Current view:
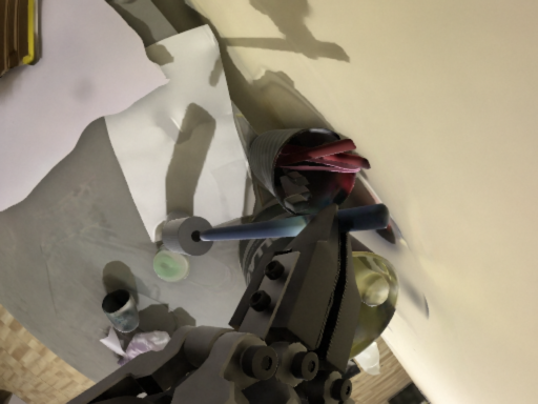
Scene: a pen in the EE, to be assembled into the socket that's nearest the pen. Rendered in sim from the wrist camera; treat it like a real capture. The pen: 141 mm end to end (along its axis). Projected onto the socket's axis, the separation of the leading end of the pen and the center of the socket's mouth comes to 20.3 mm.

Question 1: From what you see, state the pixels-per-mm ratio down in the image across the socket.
1.2
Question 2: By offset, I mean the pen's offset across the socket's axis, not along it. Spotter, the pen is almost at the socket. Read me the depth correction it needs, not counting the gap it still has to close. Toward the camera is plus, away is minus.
-2.1 mm
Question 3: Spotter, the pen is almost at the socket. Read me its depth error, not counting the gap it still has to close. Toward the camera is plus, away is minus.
+2.1 mm
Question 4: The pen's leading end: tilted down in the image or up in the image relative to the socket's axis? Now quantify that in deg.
2 degrees down
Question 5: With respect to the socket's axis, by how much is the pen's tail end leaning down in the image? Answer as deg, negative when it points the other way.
-2
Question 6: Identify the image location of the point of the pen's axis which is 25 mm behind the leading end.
x=219, y=233
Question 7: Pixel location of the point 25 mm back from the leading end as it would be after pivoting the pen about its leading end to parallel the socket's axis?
x=219, y=235
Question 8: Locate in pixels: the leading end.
x=204, y=235
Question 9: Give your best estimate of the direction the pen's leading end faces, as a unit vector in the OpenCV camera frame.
[-0.62, 0.14, 0.77]
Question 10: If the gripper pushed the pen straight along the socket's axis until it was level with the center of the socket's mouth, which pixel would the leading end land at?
x=194, y=235
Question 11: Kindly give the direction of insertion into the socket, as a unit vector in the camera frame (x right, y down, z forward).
[-0.61, 0.11, 0.79]
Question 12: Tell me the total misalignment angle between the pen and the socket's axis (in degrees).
2
